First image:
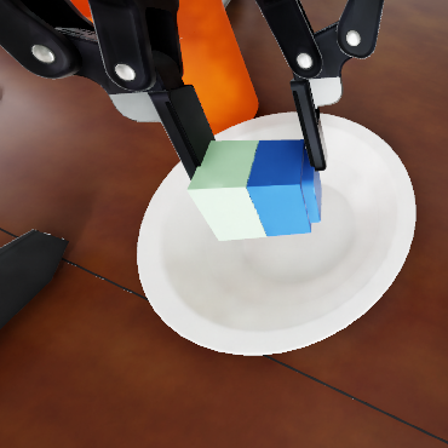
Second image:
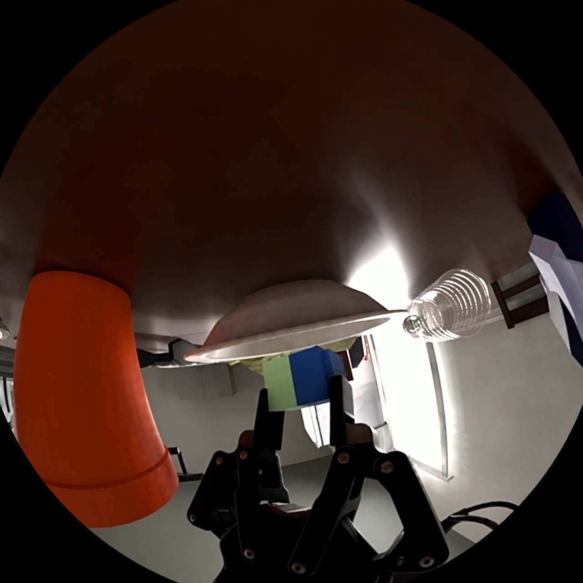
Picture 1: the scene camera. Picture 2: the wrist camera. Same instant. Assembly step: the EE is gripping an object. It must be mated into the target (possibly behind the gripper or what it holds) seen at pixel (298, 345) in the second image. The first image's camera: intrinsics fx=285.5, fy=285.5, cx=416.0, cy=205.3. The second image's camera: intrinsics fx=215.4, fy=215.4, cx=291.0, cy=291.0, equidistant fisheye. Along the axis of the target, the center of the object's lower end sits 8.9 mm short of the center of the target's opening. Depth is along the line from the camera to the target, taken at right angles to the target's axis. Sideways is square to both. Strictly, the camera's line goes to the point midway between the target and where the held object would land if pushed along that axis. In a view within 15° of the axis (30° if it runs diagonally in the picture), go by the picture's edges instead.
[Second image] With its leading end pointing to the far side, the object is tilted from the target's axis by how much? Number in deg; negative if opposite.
17
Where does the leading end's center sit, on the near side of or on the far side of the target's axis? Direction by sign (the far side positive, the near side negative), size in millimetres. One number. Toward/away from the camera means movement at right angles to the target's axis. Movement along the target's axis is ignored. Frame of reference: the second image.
7.0
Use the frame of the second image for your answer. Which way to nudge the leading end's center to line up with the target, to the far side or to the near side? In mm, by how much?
7.0 mm to the near side
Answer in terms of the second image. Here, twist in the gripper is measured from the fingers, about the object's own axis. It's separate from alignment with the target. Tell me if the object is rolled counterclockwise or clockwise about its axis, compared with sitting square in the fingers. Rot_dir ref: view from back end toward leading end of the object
clockwise
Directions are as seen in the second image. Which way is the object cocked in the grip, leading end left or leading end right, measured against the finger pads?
left
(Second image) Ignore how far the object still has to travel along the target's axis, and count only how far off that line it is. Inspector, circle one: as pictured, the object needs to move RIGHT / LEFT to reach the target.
Right
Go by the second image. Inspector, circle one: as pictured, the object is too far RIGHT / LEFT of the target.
Left
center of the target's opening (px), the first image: [285, 208]
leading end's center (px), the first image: [271, 211]
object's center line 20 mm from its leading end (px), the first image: [260, 181]
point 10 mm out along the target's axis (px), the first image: [278, 199]
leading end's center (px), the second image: [299, 359]
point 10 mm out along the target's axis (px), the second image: [301, 360]
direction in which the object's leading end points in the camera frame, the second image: [-0.16, -0.81, 0.57]
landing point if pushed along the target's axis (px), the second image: [297, 346]
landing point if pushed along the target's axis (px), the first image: [277, 219]
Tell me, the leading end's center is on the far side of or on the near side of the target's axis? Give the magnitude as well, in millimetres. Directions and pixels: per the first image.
3.0 mm to the near side
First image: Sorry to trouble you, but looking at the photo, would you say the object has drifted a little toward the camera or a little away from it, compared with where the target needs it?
toward
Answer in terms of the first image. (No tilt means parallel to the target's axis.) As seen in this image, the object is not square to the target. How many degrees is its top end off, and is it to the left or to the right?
14 degrees, to the right
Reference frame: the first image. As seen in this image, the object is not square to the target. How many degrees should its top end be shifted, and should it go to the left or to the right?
14 degrees, to the left
